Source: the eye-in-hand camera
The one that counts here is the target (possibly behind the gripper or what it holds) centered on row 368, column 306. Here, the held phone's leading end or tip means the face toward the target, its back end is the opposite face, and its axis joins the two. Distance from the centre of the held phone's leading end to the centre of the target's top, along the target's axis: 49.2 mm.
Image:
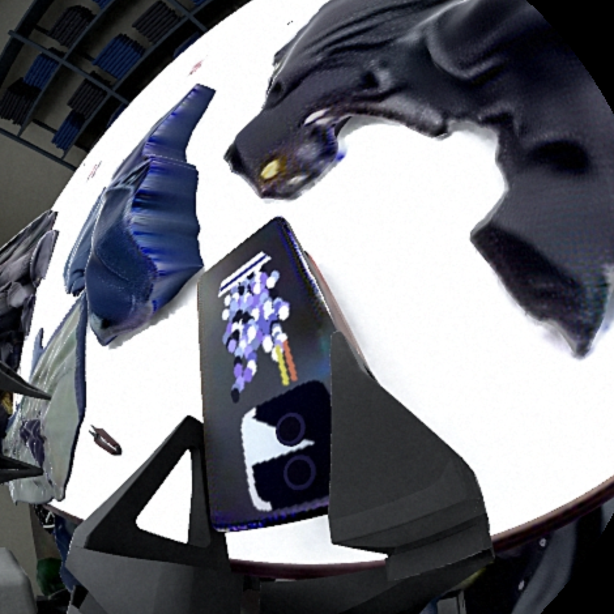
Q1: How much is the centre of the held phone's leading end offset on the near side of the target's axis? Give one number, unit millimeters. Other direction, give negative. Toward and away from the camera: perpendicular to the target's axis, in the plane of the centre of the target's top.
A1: 0.2
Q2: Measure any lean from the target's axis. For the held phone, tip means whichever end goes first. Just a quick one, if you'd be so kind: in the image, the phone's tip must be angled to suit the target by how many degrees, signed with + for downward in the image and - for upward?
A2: -10°
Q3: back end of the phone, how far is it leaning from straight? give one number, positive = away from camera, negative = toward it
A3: +9°
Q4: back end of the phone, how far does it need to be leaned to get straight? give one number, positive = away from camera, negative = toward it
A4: -9°
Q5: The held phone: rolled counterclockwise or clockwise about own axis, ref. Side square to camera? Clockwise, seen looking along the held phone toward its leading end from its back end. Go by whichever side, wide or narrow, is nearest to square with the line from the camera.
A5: Clockwise
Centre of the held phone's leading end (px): [266, 350]
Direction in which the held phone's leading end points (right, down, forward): [0.66, 0.46, 0.59]
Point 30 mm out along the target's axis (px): [283, 361]
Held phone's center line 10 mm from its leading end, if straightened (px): [254, 346]
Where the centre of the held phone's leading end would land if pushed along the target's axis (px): [308, 363]
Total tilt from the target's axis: 13°
